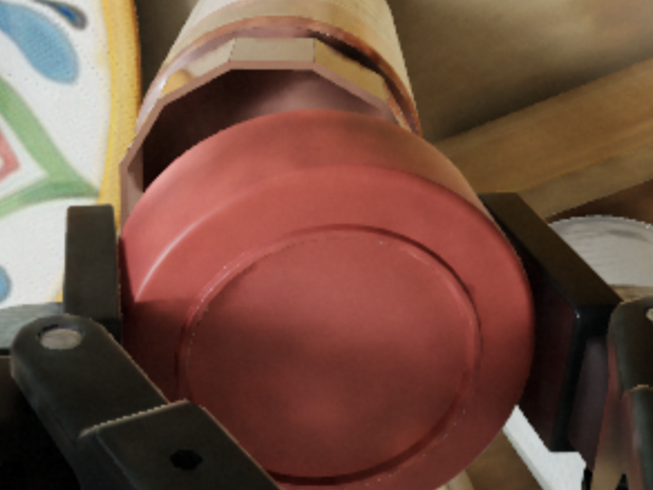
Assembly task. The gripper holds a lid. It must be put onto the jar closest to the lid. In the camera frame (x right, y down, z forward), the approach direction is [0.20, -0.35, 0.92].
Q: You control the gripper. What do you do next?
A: Swing the lid's back end 11 degrees left and 2 degrees to the near side, pivoting on its leading end. Shift the lid 5 mm left and 6 mm to the near side. Then push it straight on.
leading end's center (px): (299, 290)
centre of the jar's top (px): (267, 207)
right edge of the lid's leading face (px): (491, 285)
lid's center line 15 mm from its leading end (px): (321, 343)
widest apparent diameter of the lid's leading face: 388 px
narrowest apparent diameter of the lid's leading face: 334 px
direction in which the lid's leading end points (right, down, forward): [0.00, -0.39, 0.92]
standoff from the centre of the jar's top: 18 mm
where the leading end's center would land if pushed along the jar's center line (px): (300, 242)
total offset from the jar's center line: 8 mm
